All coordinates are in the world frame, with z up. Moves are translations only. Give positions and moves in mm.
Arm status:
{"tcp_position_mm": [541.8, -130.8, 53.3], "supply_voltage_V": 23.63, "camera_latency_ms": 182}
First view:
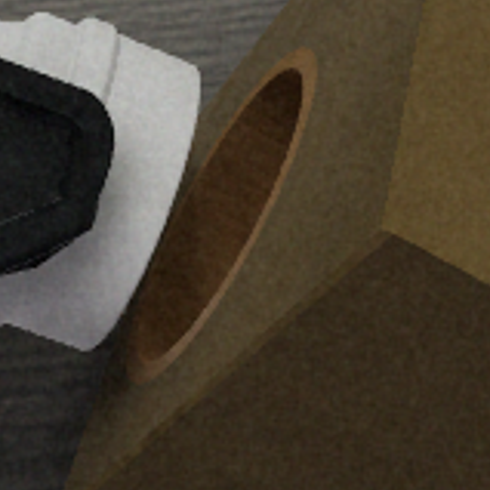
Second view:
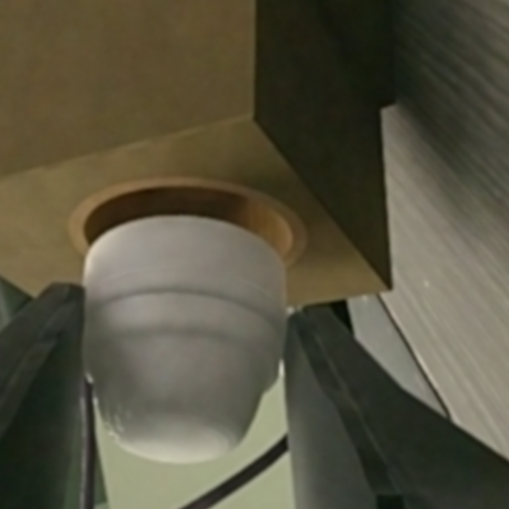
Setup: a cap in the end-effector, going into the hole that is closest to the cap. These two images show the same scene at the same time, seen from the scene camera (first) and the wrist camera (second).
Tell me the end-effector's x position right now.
541.8 mm

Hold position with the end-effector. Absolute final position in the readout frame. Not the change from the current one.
[541.8, -130.8, 53.3]
